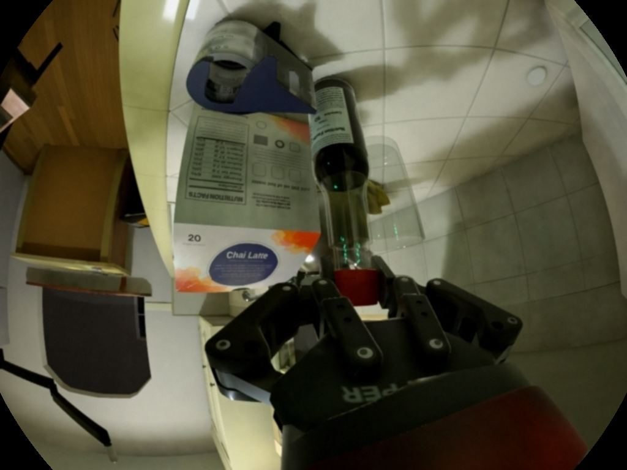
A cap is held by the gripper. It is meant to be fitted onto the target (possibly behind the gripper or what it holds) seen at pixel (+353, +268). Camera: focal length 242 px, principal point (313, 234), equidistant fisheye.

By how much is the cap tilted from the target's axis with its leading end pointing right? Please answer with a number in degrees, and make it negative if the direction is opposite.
4
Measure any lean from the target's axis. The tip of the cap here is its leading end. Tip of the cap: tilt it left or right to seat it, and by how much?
Left by 4°
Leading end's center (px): (353, 271)
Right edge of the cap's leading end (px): (377, 270)
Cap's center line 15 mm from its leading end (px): (353, 293)
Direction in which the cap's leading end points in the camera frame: [0.00, -0.97, 0.23]
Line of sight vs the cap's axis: 85°
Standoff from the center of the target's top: 2.6 mm
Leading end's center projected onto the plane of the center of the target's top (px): (353, 267)
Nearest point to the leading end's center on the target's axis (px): (353, 272)
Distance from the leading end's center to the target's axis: 10.0 mm
